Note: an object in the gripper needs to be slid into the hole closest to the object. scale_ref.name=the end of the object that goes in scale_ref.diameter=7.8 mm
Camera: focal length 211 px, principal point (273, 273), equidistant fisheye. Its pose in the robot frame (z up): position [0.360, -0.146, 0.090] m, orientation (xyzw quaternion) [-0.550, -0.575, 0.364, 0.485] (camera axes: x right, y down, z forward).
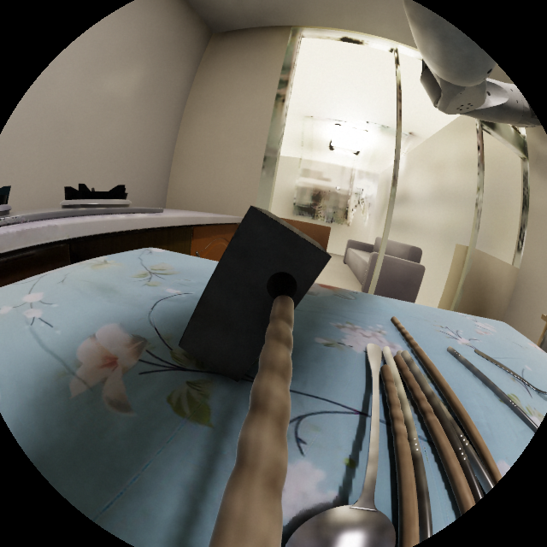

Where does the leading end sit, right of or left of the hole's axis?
Right
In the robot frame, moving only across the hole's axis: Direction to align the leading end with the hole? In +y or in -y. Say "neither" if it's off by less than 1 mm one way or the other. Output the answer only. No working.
-y
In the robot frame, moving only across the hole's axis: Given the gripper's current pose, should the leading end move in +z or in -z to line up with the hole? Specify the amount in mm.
2.6 mm +z
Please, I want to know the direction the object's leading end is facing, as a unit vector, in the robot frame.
[-0.99, 0.17, 0.00]
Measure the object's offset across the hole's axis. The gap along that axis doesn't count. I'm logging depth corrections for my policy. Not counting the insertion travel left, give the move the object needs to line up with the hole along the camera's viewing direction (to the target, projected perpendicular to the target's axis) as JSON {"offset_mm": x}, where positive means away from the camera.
{"offset_mm": -2.6}
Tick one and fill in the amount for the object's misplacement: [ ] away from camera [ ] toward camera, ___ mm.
Away from camera, 2.6 mm
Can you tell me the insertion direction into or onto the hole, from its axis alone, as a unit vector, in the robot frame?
[-0.98, 0.18, 0.00]
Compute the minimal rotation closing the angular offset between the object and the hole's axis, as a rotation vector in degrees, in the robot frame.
[0, 0, 0]
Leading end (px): (283, 303)
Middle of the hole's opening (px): (281, 286)
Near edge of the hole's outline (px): (284, 272)
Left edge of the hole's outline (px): (266, 284)
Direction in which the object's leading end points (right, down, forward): [0.10, -0.26, 0.96]
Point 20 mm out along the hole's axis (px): (278, 305)
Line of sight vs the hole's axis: 18.6 deg
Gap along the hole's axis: 11.8 mm
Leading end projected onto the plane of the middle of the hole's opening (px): (285, 293)
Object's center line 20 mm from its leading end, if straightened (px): (279, 330)
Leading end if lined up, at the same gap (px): (279, 296)
